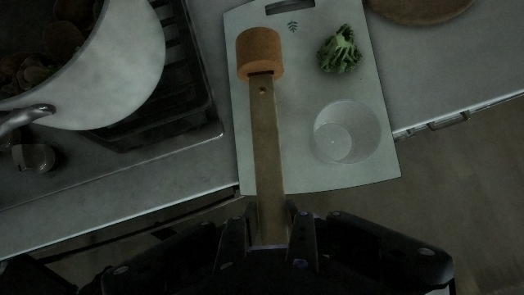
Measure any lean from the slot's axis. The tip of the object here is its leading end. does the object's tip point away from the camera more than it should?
yes

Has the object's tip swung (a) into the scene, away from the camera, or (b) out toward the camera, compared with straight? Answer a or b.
a
